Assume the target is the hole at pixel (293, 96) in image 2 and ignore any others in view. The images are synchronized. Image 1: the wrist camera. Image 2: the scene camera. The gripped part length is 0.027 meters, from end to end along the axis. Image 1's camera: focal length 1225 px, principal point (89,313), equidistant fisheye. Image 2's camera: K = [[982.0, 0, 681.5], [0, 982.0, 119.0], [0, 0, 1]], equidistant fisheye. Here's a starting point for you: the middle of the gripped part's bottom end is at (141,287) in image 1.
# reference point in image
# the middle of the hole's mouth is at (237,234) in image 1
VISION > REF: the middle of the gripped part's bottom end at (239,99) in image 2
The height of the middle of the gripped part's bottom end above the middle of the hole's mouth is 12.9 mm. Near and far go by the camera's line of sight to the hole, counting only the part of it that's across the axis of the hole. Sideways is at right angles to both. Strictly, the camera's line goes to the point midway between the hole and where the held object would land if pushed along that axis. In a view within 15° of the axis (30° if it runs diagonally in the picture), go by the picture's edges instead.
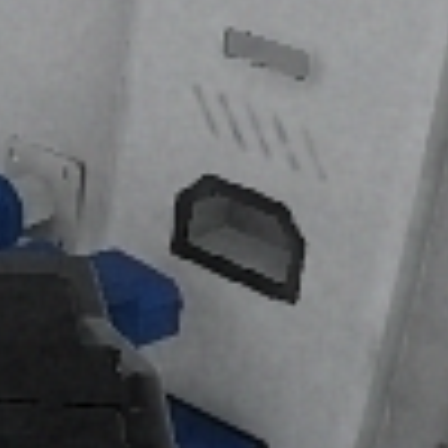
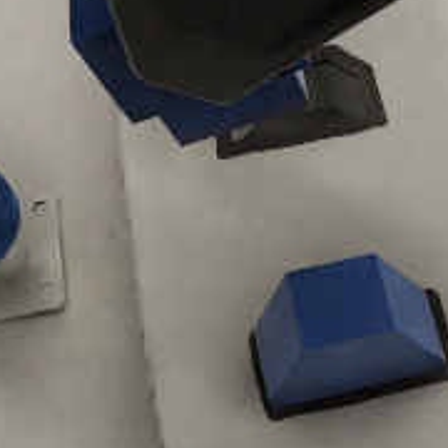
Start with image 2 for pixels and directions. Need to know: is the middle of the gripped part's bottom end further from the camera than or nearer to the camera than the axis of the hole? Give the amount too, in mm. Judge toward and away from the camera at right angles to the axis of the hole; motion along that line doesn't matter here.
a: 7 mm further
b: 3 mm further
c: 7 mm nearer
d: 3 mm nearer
c
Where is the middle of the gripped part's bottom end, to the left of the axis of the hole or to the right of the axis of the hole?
Left
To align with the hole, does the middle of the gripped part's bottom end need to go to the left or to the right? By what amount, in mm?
7 mm right
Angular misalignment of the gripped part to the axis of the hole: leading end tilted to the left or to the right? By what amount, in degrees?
10° right
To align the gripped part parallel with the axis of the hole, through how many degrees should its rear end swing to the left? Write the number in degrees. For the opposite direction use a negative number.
-10
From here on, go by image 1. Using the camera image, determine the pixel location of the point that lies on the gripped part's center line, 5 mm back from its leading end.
(115,295)
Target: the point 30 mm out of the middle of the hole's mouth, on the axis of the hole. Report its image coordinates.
(108,292)
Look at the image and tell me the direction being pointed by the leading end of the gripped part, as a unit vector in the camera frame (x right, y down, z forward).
[0.76, -0.24, 0.60]
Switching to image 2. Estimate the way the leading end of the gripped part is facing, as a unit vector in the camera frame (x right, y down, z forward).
[-0.09, 0.48, 0.87]
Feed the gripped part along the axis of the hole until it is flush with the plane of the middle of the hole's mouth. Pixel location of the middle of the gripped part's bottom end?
(253,153)
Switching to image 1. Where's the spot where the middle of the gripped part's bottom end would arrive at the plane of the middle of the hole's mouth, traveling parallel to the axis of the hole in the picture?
(193,264)
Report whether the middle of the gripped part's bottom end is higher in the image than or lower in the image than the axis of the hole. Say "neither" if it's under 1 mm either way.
Lower
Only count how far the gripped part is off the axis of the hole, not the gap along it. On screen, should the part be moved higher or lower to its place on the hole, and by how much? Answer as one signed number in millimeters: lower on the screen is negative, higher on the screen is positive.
+1 mm
